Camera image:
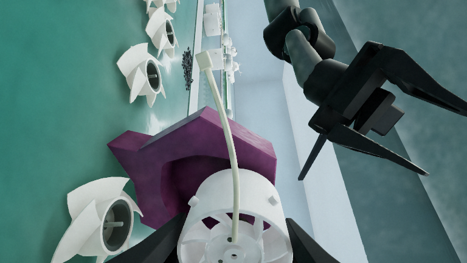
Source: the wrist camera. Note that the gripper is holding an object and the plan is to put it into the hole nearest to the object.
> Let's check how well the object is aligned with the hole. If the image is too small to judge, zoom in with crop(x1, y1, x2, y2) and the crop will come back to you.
crop(110, 3, 370, 263)
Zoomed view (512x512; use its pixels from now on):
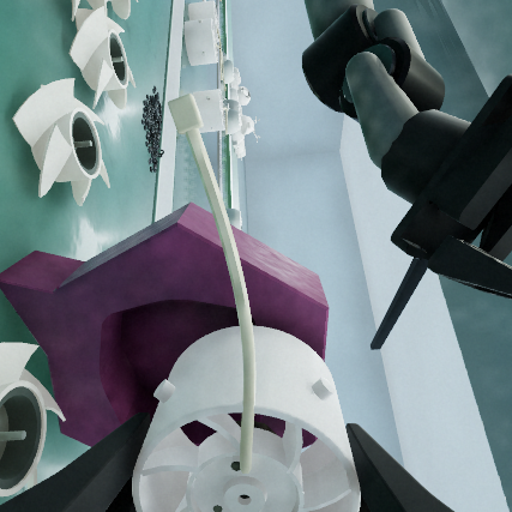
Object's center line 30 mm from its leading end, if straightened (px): (247, 491)
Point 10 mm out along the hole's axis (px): (178, 398)

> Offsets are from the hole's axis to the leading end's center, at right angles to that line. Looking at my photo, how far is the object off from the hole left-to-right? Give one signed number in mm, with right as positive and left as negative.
+20.7 mm

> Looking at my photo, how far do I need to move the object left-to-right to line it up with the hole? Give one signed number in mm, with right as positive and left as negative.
-20.7 mm
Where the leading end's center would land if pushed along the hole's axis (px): (250, 389)

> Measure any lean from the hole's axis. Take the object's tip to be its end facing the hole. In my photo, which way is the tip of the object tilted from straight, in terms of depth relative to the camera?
Away from the camera

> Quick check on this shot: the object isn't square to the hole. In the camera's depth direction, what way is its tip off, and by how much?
Away from the camera, 2°
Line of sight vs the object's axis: 38 degrees
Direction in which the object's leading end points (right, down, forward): [0.06, -0.31, 0.95]
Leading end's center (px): (250, 401)
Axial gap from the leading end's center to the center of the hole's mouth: 5.4 mm

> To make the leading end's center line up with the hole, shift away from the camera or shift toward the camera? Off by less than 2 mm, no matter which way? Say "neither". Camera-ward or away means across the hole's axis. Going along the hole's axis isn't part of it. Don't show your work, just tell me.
neither

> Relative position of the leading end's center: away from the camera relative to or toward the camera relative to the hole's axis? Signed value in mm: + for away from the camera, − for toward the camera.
1.2

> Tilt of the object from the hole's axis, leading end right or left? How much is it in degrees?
Right, 1 degree
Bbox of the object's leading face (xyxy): [166, 325, 336, 469]

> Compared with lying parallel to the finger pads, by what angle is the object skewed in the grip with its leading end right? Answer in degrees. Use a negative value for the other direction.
0
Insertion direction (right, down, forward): [0.04, -0.34, 0.94]
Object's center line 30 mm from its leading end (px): (245, 487)
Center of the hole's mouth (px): (184, 376)
